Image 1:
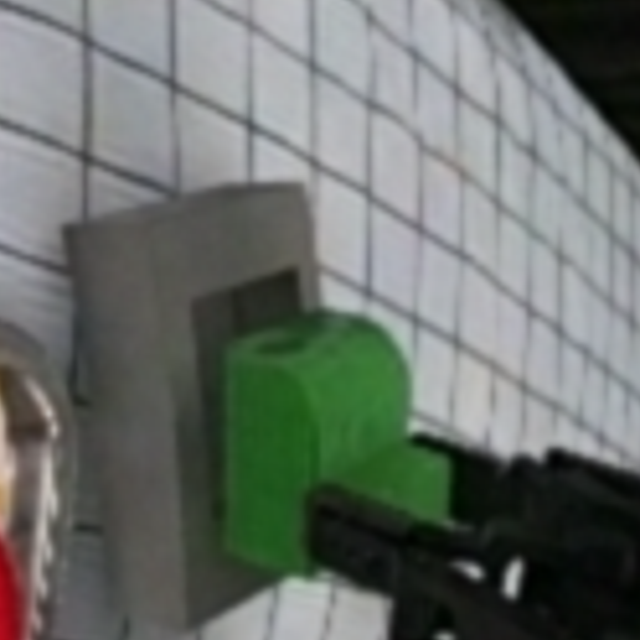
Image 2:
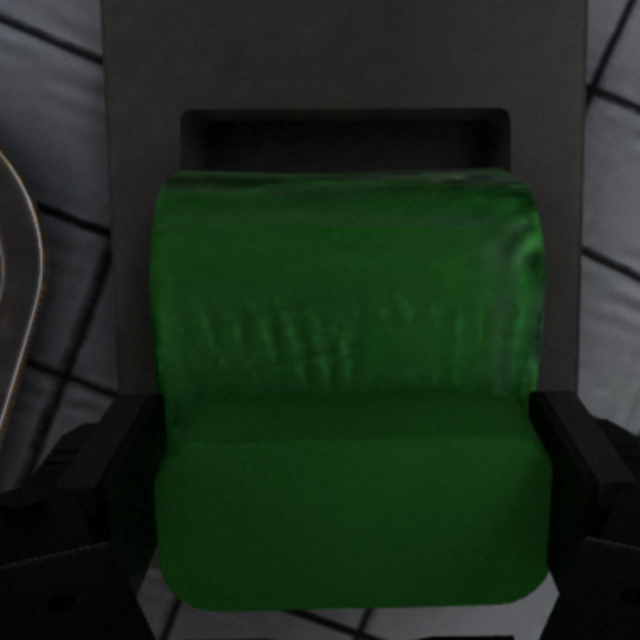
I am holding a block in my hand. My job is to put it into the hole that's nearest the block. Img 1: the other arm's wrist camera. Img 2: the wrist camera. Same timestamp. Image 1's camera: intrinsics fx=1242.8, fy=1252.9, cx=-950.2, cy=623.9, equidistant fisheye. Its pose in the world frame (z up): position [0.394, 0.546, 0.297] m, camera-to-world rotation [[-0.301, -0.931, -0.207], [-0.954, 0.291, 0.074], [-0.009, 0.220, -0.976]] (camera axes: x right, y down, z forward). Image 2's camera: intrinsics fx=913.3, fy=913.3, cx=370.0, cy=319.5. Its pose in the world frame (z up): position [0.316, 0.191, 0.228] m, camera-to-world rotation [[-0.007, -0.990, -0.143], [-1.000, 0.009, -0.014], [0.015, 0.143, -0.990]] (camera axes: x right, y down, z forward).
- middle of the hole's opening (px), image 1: [259, 390]
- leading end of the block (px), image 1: [275, 426]
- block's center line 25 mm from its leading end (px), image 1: [336, 445]
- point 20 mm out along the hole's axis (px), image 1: [306, 396]
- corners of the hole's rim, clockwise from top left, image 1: [188, 300], [297, 264], [317, 469], [210, 523]
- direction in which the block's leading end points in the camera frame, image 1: [-0.05, -0.33, 0.94]
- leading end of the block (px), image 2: [342, 327]
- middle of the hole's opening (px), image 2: [346, 272]
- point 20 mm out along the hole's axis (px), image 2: [345, 282]
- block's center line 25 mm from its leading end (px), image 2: [343, 365]
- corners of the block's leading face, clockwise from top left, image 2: [173, 169], [506, 167], [495, 468], [191, 474]
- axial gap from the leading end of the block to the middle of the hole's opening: 6.5 mm
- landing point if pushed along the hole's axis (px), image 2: [343, 322]
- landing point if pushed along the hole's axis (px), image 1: [260, 424]
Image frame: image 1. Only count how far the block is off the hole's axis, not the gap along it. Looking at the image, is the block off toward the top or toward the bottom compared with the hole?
It's off toward the bottom of the image.
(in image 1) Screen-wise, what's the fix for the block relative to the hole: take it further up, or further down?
Take it further up on the screen.
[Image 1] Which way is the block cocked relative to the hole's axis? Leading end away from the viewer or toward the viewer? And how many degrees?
3 deg toward
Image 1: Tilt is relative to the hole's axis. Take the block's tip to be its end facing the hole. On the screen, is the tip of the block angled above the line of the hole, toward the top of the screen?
Yes
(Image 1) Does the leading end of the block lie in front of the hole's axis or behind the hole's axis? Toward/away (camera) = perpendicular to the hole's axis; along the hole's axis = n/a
behind
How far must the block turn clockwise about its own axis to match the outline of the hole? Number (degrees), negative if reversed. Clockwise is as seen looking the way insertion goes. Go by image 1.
0
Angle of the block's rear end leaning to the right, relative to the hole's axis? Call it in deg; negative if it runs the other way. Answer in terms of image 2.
1
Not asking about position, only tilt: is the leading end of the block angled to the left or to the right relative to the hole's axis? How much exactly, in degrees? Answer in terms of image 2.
1 deg left
